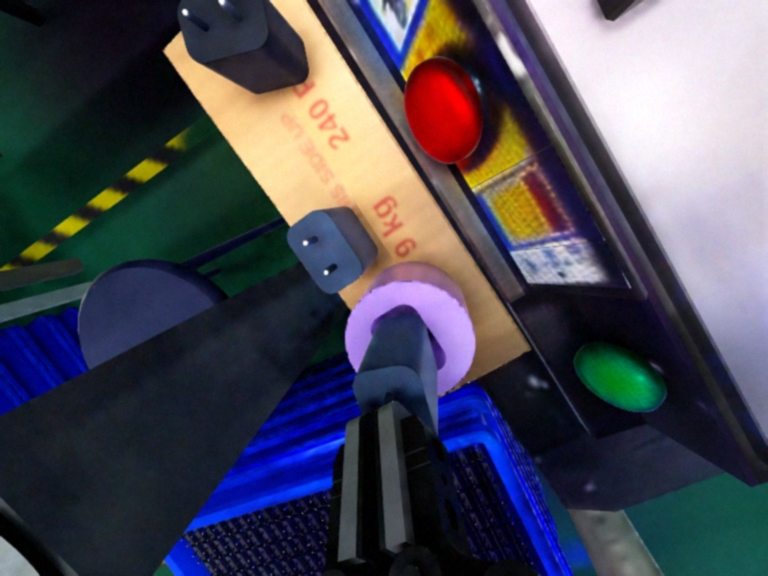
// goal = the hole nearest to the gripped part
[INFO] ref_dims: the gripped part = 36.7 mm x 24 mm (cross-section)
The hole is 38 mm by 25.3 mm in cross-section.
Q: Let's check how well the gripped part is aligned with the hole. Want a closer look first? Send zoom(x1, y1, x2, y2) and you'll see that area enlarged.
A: zoom(330, 300, 470, 440)
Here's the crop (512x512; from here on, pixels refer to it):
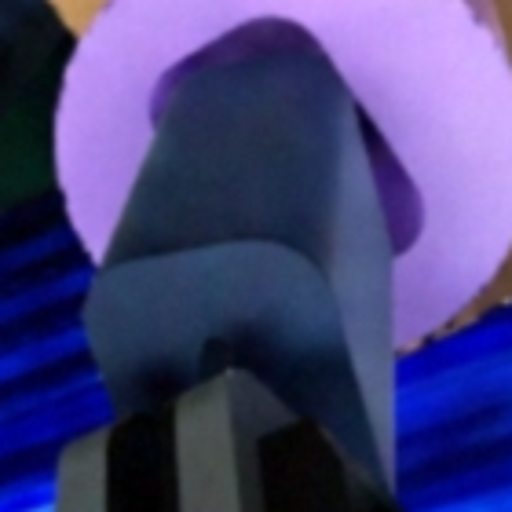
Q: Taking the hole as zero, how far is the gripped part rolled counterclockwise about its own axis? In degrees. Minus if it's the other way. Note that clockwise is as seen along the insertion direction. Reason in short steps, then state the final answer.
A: Across its leading end, its midline runs from (194, 198) to (371, 165)
Matched to the hole, that would run from (206, 223) to (359, 140)
So it's rolled about 19° clockwise
Answer: -19
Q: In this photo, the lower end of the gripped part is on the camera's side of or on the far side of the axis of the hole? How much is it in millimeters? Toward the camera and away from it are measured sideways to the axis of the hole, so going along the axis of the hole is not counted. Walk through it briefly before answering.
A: Leading end at (281, 182), hole at (286, 161)
Gap along the axis ≈ 0.7 mm
Pushed straight in, it lands at (281, 180)
Its miss has a component of 19.1 px away from the camera
Scale that way ≈ 6.95 px/mm
Offset = 19.1 / 6.95 = 2.7 mm
Answer: 2.7 mm to the far side
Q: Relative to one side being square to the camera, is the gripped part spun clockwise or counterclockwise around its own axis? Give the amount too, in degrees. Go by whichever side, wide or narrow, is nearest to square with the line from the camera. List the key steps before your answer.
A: Across its leading end, its midline runs from (194, 198) to (371, 165)
Square to the camera, that would run from (191, 164) to (372, 200)
So it's rolled about 24° counterclockwise
Answer: 24° counterclockwise
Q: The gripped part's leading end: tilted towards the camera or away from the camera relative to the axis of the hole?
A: towards
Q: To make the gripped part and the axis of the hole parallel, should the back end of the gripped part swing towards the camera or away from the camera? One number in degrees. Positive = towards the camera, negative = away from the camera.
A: 2
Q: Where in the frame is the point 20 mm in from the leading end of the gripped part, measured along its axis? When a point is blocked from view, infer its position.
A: (266, 263)
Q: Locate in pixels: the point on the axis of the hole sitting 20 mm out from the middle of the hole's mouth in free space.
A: (274, 235)
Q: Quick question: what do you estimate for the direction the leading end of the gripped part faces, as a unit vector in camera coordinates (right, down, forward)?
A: [0.15, -0.30, 0.94]
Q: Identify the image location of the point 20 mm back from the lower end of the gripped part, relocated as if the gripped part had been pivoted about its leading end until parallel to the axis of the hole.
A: (268, 258)
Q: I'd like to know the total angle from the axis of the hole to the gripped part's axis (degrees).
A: 2
